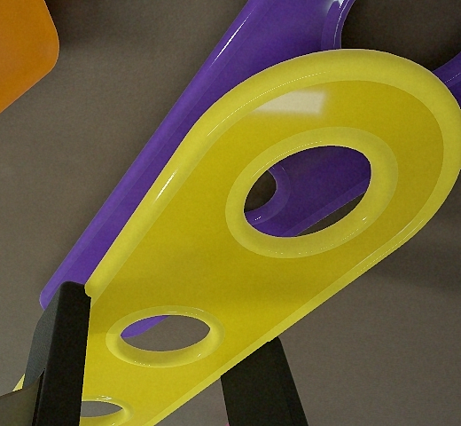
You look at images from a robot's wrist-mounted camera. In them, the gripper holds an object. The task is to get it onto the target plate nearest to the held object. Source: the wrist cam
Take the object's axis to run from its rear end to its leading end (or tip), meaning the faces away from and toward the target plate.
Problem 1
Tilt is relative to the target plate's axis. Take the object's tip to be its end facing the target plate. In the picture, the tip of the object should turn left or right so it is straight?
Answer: right
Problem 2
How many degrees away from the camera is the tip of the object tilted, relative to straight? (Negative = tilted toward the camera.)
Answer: 8.0°
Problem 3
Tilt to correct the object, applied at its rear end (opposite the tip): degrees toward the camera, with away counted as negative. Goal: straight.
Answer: -8.0°
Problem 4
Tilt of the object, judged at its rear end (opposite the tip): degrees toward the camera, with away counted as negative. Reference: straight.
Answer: 8.0°
